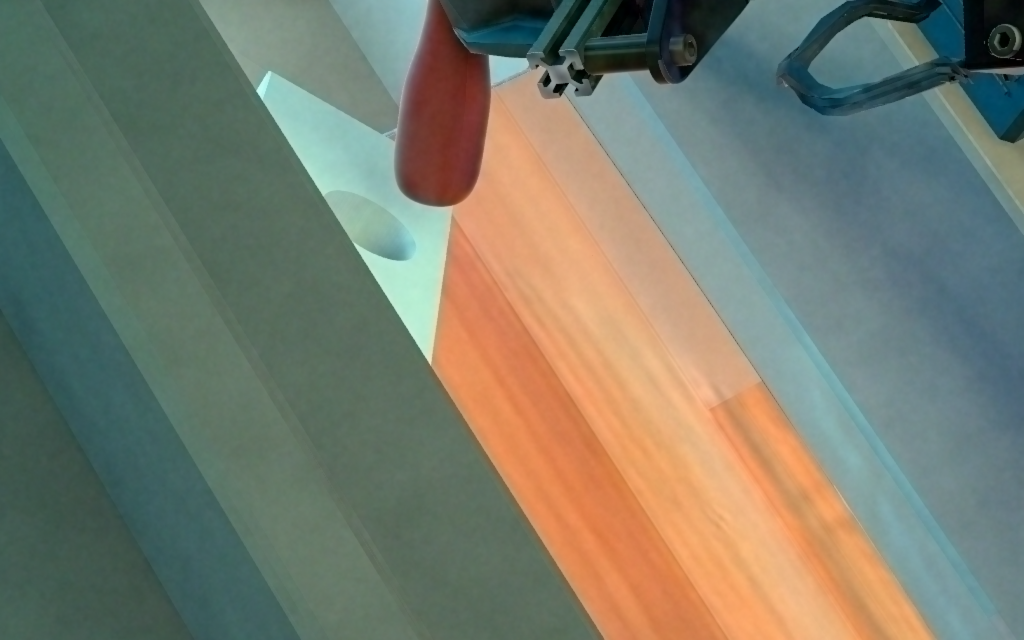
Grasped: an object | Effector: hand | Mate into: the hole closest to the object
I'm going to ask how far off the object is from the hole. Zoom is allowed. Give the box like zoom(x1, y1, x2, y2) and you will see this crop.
zoom(250, 0, 680, 430)
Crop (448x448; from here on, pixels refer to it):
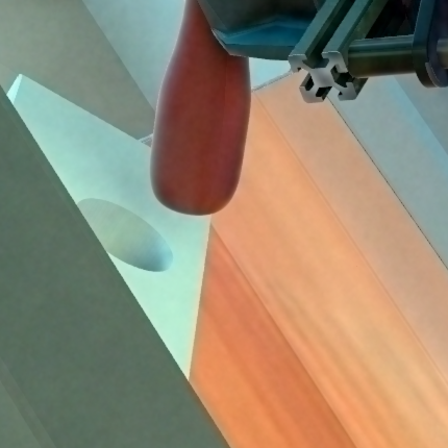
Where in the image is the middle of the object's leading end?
(190, 198)
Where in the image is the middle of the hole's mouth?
(124, 234)
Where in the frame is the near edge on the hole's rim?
(111, 254)
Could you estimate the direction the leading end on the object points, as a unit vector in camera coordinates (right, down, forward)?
[-0.14, 0.84, 0.53]
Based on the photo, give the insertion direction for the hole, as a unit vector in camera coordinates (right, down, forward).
[-0.52, 0.75, 0.42]
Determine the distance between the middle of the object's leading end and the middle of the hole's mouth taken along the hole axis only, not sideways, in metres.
0.0131 m
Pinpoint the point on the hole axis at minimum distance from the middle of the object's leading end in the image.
(156, 186)
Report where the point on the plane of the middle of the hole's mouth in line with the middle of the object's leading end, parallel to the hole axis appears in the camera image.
(158, 246)
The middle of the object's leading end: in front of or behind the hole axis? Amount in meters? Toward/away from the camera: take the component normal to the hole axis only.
Behind, 0.0044 m
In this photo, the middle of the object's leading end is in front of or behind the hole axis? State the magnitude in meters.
Behind, 0.0044 m
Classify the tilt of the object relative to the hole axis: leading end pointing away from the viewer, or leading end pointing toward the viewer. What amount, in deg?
Away, 9 degrees
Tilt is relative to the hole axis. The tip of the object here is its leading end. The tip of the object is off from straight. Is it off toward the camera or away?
away
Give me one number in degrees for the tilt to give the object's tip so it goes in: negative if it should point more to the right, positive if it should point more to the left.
+22°
